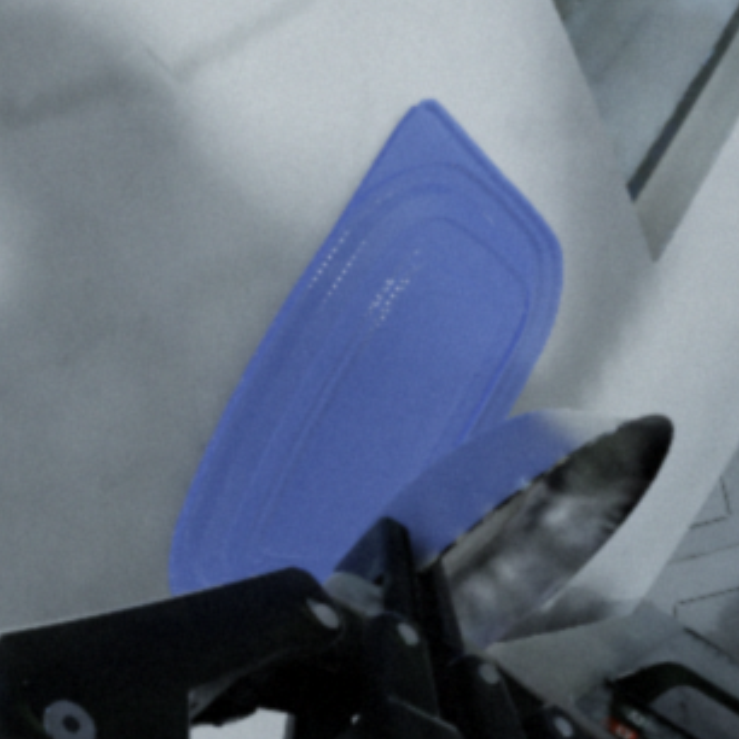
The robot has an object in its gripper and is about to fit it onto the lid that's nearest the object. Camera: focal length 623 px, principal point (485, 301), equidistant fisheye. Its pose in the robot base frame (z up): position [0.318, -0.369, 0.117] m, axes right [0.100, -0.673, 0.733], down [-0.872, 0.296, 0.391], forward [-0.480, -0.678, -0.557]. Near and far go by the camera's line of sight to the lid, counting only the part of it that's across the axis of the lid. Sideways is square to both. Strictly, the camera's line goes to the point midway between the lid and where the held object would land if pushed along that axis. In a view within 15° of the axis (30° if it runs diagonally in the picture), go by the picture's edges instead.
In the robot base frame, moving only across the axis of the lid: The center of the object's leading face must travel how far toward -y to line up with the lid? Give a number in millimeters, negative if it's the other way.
-7.9
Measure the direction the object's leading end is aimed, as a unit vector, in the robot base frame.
[0.17, -0.11, -0.98]
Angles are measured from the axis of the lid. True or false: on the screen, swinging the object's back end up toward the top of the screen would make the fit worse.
False
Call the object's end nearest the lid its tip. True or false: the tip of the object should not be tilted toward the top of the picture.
True
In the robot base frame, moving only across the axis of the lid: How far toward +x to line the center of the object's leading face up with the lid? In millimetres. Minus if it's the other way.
26.3
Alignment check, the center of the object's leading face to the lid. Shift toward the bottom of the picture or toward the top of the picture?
Up
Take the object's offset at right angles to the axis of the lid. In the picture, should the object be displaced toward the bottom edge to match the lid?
No
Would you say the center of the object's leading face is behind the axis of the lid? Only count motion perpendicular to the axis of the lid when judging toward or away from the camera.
Yes
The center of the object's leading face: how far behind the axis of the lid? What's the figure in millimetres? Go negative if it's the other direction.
26.0
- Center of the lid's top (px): (392, 431)
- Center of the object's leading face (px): (457, 518)
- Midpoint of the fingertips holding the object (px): (385, 556)
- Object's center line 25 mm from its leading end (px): (508, 575)
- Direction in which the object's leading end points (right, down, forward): [-0.62, -0.57, 0.54]
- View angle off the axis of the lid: 56°
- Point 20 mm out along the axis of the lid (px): (438, 467)
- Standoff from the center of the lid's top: 22.5 mm
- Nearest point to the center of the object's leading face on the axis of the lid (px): (445, 471)
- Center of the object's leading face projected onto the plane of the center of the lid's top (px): (409, 480)
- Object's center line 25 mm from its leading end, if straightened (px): (517, 563)
